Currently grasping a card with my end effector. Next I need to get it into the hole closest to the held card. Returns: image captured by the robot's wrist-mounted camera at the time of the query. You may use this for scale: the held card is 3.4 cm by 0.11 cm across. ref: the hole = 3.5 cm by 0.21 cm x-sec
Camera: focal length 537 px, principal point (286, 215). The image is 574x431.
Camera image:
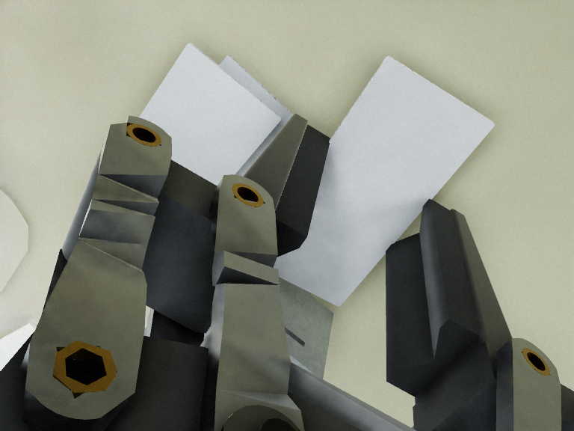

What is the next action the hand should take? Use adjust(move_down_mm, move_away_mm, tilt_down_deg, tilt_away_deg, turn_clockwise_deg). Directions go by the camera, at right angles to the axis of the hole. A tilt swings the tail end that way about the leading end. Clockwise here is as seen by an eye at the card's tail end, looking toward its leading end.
adjust(0.9, -7.4, 11, 2, 6)
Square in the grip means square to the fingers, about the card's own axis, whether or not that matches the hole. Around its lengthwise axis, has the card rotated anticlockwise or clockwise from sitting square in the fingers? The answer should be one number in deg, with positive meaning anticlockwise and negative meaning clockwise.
5
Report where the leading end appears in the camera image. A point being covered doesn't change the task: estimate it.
(294, 283)
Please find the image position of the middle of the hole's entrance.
(263, 312)
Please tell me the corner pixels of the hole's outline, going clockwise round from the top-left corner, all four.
(222, 277), (305, 342), (304, 347), (220, 281)
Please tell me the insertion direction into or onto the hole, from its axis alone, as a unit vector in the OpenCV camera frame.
[-0.64, 0.60, 0.48]
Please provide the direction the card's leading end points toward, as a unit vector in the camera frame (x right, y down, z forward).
[-0.50, 0.72, 0.48]
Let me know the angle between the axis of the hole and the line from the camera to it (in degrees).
52 deg
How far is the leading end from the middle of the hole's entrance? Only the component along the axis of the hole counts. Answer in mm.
11.2 mm
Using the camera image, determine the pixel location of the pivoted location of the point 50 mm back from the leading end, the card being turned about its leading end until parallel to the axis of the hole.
(412, 186)
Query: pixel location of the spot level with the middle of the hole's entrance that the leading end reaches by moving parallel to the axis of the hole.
(272, 301)
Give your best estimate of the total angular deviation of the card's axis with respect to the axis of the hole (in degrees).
11 deg
